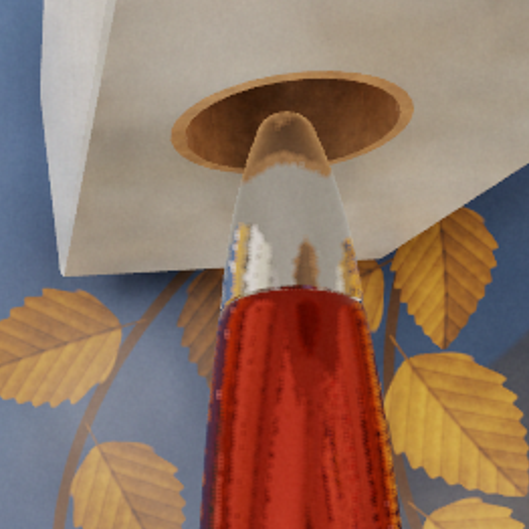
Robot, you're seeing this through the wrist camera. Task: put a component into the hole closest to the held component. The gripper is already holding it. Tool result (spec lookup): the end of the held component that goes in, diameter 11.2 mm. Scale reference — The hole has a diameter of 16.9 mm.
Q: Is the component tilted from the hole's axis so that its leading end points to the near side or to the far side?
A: Far side

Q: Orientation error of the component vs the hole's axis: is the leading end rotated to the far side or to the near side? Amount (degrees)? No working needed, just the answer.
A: Far side, 11°

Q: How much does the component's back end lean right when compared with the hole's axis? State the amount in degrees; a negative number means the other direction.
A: -6

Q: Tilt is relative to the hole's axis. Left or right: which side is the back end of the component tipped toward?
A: Left

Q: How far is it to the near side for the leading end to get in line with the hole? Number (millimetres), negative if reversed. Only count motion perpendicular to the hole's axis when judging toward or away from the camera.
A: -2.6
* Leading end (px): [286, 124]
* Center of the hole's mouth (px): [294, 129]
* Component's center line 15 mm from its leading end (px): [293, 312]
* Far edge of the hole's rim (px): [299, 167]
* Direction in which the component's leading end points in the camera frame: [-0.06, -0.95, 0.30]
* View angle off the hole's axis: 68°
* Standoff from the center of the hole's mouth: 0.6 mm
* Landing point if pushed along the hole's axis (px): [284, 117]
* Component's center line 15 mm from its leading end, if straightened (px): [315, 320]
